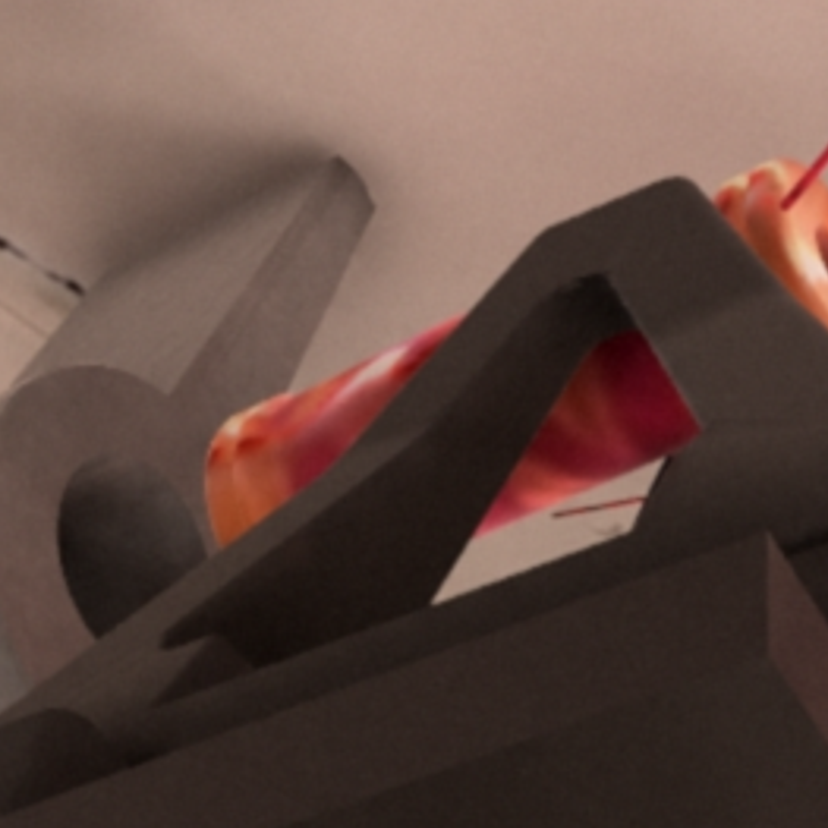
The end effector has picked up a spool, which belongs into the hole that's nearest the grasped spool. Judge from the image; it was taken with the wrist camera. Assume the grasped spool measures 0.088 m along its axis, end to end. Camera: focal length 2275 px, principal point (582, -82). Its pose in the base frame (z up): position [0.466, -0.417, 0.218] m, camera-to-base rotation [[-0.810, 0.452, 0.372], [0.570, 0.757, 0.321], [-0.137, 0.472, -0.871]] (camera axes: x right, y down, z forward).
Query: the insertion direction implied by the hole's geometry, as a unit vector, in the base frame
[1.00, -0.02, 0.00]
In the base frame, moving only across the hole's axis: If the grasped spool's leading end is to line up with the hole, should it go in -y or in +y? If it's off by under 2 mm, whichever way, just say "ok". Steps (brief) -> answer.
Move down in the image ≈ -0.8 mm, along [0.02, 0.85, 0.53]
Move away from the camera ≈ -3.8 mm, along [0.01, 0.53, -0.85]
y: -0.8 × 0.85 + -3.8 × 0.53 = -2.7 mm
So: -y
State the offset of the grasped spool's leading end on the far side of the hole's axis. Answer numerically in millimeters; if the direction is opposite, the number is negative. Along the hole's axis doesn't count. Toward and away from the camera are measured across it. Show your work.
Leading end at (267, 517), hole at (138, 564)
Gap along the axis ≈ 12.1 mm
Pushed straight in, it lands at (165, 562)
Its miss has a component of 26.3 px away from the camera
Scale that way ≈ 6.92 px/mm
Offset = 26.3 / 6.92 = 3.8 mm
So: 3.8
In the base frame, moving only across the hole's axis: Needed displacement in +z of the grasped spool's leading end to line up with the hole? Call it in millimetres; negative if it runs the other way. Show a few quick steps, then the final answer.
Move down in the image ≈ -0.8 mm, along [0.02, 0.85, 0.53]
Move away from the camera ≈ -3.8 mm, along [0.01, 0.53, -0.85]
z: -0.8 × 0.53 + -3.8 × -0.85 = 2.8 mm
So: 2.8
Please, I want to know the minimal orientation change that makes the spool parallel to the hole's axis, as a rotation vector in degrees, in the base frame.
[0, 1, 0]
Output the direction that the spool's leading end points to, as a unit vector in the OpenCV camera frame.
[-0.82, 0.44, 0.36]
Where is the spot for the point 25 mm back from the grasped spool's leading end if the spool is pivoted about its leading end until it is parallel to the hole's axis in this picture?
(491, 419)
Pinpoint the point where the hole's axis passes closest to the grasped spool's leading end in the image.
(241, 519)
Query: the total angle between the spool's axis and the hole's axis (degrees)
1
